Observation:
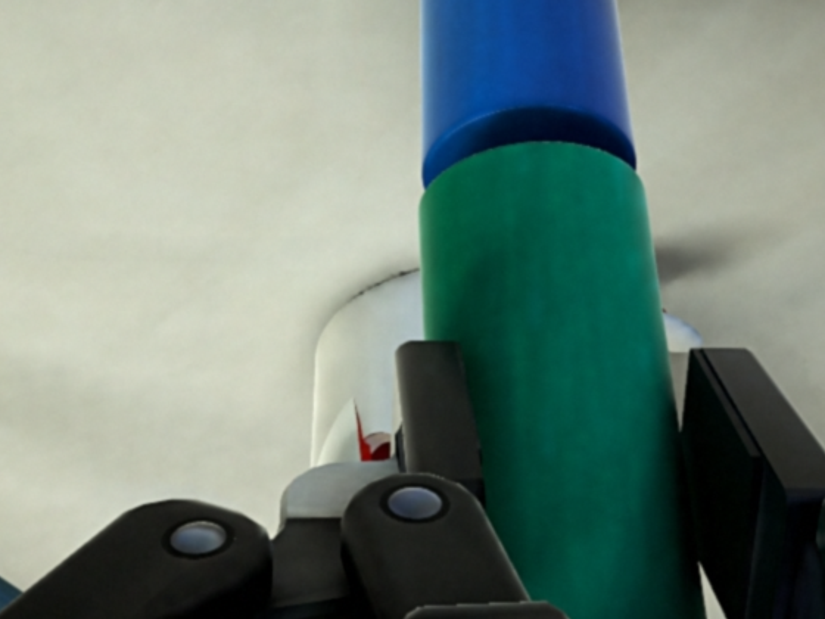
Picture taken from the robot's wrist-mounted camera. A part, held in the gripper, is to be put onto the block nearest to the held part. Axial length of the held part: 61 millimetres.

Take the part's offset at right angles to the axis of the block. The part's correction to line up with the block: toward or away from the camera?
Away
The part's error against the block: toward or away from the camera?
Toward
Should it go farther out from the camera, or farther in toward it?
Farther out from the camera, 6 mm.
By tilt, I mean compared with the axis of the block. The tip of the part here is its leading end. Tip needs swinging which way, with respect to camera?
Away from the camera.
